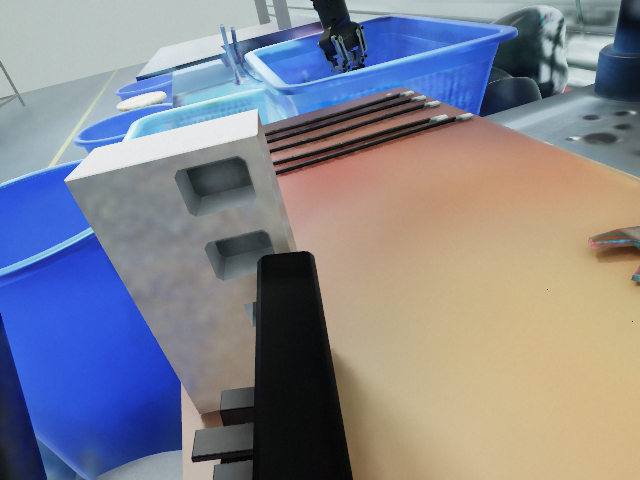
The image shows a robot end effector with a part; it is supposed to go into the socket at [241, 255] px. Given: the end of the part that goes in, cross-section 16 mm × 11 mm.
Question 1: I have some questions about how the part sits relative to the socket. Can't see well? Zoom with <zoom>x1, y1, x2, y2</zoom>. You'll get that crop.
<zoom>150, 150, 450, 450</zoom>
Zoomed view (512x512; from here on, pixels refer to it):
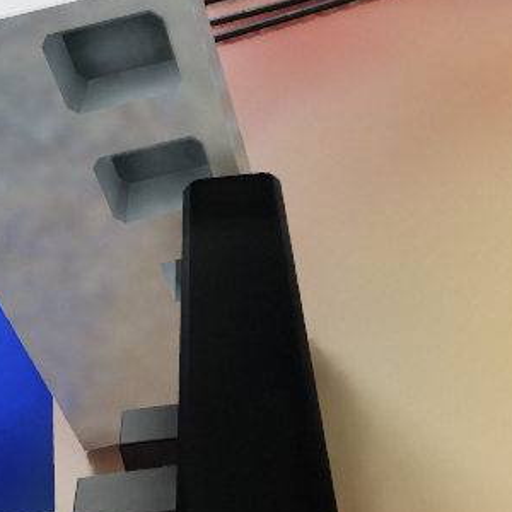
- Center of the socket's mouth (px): x=156, y=180
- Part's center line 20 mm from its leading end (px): x=239, y=277
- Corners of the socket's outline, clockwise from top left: x=89, y=160, x=199, y=133, x=220, y=199, x=116, y=225
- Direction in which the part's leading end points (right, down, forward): [-0.11, -0.54, 0.84]
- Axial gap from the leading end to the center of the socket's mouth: 7 mm
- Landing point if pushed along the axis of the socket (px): x=231, y=176
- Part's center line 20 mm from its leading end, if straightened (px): x=241, y=275
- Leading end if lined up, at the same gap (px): x=155, y=202
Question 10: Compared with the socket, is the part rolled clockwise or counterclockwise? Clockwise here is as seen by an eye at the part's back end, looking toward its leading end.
Clockwise
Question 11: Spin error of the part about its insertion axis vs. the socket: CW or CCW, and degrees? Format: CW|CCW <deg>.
CW 9
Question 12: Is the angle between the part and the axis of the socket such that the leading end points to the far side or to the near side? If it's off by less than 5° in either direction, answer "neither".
neither
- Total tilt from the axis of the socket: 2°
